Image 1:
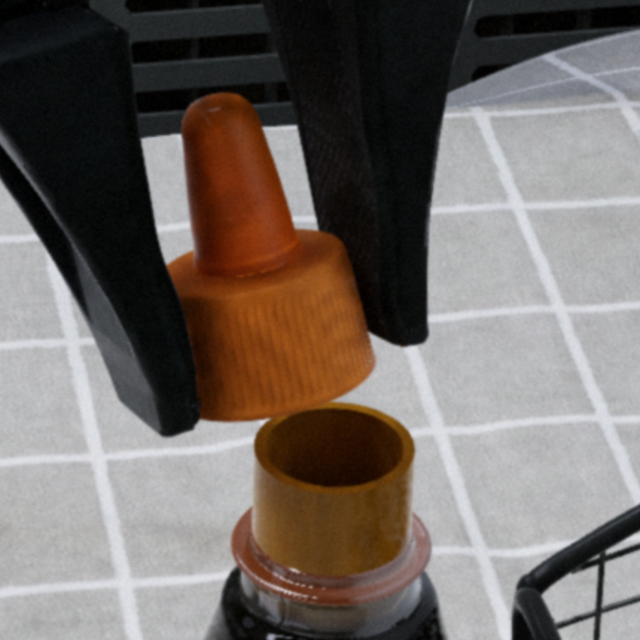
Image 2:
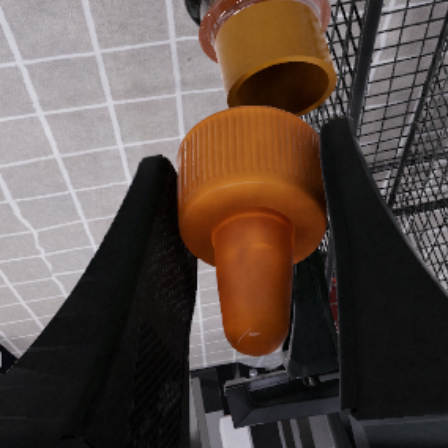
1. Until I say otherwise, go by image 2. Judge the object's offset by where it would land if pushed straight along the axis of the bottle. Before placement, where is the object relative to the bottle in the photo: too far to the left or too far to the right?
It's too far to the left.

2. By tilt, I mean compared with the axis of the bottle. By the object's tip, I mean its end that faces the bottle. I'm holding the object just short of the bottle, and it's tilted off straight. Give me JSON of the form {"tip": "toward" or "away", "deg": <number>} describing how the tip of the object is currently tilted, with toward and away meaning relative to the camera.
{"tip": "away", "deg": 17}

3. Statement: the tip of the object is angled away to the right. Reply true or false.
true

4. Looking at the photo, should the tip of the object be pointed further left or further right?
It should be pointed further left.

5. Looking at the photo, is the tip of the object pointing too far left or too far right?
It's pointing too far right.
